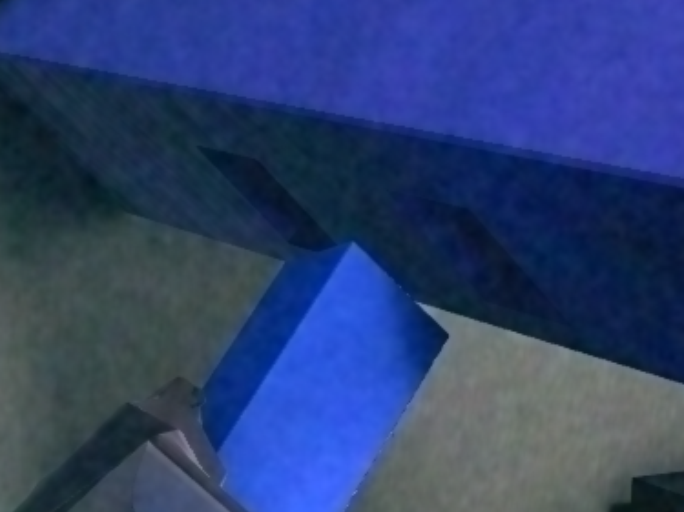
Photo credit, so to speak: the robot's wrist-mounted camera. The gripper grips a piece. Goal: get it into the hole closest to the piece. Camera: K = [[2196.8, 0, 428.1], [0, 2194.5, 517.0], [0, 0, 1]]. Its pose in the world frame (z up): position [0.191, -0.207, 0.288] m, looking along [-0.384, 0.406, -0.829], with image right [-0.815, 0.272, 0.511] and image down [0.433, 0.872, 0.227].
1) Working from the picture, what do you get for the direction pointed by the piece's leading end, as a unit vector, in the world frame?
[-0.87, -0.39, -0.29]

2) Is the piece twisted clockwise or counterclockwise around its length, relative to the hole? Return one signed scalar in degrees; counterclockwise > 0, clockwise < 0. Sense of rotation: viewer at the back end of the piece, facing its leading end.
9

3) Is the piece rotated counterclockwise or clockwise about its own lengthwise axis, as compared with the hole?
Counterclockwise

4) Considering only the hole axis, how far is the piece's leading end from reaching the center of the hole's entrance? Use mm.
10.1 mm

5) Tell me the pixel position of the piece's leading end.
(367, 297)

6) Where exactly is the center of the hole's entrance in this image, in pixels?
(478, 257)

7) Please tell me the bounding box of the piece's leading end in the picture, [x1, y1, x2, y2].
[284, 238, 452, 352]

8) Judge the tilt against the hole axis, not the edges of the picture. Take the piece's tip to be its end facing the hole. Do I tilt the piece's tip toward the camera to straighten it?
Yes.

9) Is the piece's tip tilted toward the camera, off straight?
No.

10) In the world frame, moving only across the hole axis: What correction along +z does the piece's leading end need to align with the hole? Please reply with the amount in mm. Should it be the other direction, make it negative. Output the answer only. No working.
3.0

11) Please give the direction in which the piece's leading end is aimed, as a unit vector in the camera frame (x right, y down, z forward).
[0.46, -0.79, 0.42]

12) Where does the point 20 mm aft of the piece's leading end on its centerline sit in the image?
(267, 456)

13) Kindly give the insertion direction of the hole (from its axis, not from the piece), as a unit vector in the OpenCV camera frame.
[0.61, -0.77, 0.17]

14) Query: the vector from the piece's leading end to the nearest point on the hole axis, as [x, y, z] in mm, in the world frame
[-2.2, 4.6, 3.0]

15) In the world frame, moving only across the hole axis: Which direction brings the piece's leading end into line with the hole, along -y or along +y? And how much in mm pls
+y, 4.6 mm

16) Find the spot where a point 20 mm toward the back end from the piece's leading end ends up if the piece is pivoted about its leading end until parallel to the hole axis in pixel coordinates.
(239, 455)

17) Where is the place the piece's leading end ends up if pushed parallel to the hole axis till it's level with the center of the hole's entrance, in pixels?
(431, 219)

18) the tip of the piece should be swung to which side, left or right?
right

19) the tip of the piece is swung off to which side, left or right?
left
